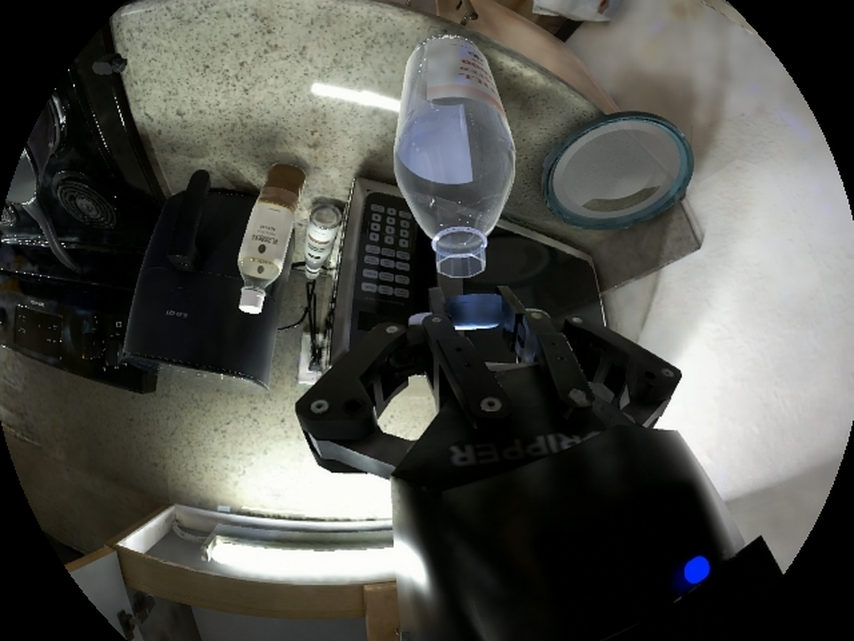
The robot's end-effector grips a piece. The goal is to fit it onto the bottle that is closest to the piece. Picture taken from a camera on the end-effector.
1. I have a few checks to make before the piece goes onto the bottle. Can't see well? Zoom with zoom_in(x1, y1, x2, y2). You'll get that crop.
zoom_in(380, 240, 520, 380)
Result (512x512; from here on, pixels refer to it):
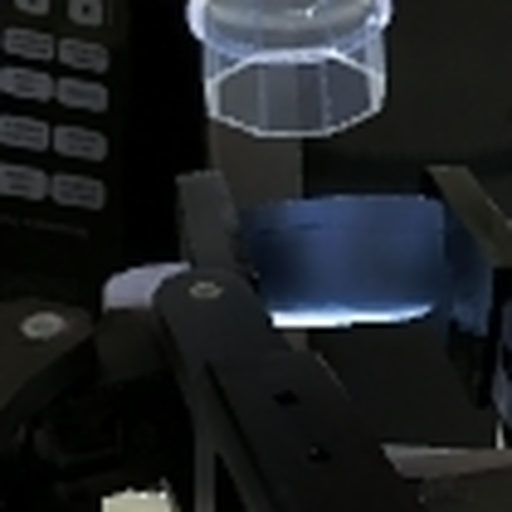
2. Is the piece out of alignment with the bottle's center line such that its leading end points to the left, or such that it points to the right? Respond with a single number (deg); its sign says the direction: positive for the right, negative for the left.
-1
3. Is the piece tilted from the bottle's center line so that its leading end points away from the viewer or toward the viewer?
toward
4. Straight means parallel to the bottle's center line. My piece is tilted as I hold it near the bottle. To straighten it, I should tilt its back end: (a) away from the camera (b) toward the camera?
b
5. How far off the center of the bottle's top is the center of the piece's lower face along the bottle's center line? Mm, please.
13.0 mm
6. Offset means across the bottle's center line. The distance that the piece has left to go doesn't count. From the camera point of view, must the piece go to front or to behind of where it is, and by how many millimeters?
To front, 11.5 mm
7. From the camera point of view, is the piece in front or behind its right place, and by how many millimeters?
Behind, 11.5 mm
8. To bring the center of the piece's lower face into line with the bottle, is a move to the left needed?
yes
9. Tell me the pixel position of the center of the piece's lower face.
x=331, y=210
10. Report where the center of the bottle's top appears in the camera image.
x=295, y=97
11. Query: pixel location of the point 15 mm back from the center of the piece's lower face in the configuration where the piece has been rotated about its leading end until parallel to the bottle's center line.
x=335, y=307
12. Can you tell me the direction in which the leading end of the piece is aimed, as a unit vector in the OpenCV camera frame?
[-0.05, -1.00, 0.06]
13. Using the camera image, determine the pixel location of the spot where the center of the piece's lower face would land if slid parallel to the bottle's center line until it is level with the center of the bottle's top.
x=327, y=131
